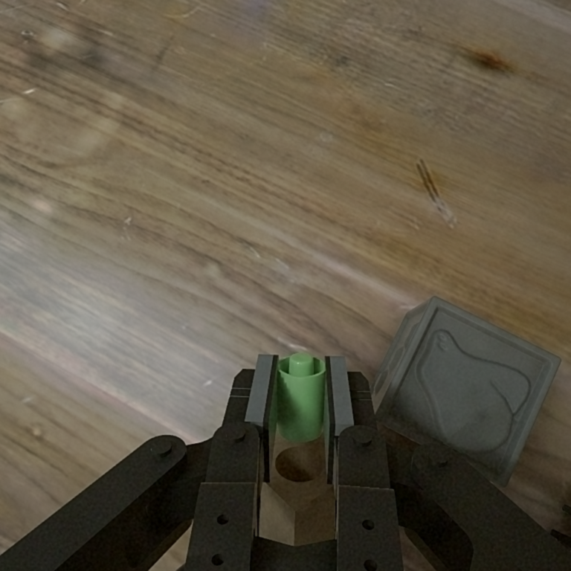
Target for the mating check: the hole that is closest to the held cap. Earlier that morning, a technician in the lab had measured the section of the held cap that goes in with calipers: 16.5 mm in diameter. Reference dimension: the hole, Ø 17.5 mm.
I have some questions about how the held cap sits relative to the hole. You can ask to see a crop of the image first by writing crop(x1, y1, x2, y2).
crop(200, 300, 400, 500)
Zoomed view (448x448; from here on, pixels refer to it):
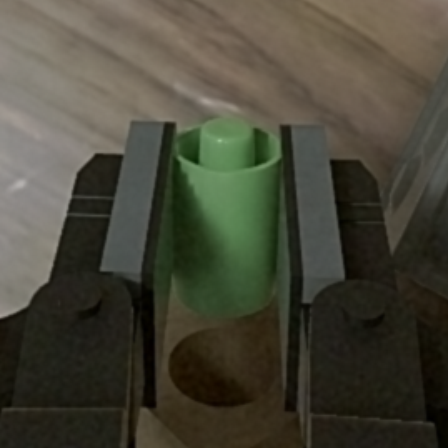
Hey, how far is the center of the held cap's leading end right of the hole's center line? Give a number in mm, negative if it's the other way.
-0.2
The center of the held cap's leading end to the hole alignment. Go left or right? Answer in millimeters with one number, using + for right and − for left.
0.2
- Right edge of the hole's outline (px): (277, 368)
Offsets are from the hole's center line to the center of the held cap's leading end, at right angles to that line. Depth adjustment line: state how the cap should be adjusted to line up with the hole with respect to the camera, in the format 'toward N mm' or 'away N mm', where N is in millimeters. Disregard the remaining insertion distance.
away 1.6 mm
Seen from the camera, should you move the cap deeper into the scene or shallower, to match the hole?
Deeper
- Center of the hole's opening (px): (222, 365)
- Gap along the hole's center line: 16.8 mm
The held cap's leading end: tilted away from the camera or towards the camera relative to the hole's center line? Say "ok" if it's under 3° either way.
Towards
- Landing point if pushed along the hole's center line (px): (220, 372)
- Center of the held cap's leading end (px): (223, 288)
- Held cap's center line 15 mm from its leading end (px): (225, 200)
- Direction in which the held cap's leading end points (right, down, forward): [-0.01, 0.96, 0.29]
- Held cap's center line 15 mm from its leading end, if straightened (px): (226, 207)
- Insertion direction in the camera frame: [-0.02, 0.91, 0.41]
